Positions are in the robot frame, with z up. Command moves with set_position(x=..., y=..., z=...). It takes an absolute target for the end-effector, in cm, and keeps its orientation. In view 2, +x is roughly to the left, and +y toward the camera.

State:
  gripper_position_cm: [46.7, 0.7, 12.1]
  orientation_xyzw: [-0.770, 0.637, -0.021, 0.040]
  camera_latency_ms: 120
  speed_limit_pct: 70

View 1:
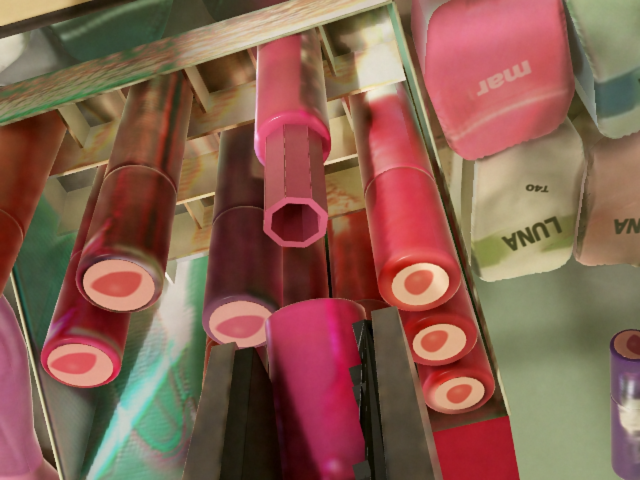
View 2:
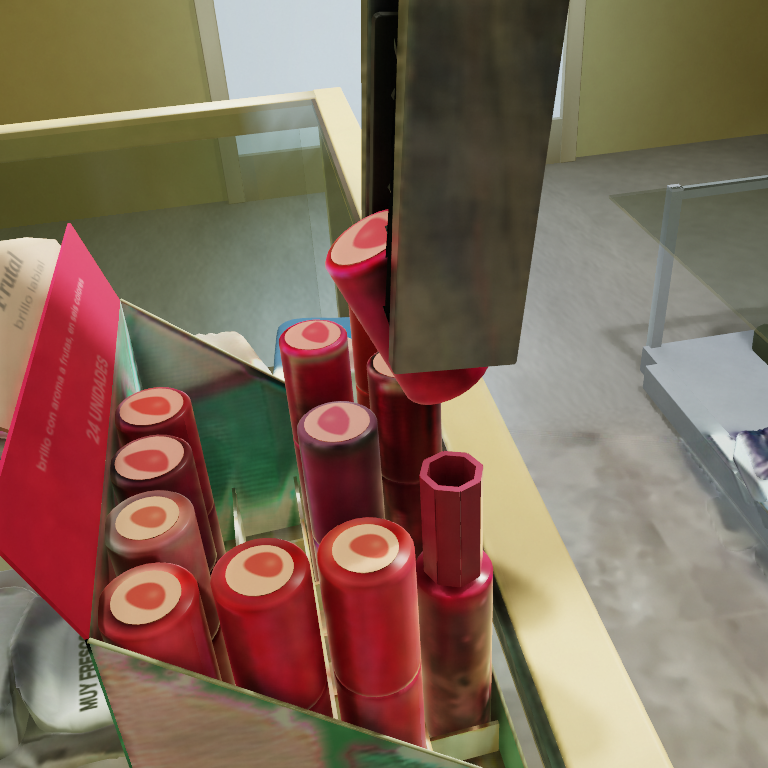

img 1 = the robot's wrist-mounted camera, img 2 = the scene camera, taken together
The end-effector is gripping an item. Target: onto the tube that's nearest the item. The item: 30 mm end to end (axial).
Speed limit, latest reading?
70%
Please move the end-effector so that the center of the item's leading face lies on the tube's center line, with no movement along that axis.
set_position(x=46.7, y=0.4, z=12.1)
